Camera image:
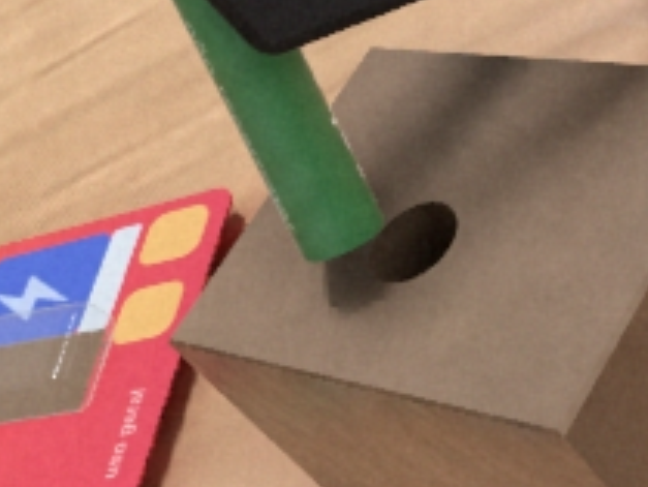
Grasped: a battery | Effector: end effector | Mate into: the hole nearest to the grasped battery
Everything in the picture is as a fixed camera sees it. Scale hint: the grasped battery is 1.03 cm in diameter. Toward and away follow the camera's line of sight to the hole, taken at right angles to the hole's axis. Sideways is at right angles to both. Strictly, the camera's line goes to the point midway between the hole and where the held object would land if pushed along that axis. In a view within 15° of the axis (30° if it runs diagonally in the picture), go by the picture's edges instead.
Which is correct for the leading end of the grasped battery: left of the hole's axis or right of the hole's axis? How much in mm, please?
5.8 mm left

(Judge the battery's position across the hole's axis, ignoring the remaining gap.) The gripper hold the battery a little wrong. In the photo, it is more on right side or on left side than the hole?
Left side

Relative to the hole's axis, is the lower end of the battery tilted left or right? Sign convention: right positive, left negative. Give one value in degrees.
-14

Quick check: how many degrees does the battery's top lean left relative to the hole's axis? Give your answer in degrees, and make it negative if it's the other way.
-14

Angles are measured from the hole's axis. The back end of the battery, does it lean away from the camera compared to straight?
Yes

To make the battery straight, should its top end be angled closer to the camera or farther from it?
It should be angled closer to the camera.
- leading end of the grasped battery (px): (346, 242)
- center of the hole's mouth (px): (412, 242)
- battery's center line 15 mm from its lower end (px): (287, 124)
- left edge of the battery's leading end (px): (305, 263)
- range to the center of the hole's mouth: 21.0 cm
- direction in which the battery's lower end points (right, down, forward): [0.39, 0.87, 0.31]
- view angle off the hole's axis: 53 deg
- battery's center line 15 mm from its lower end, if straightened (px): (270, 157)
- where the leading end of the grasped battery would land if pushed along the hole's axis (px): (368, 267)
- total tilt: 26 deg
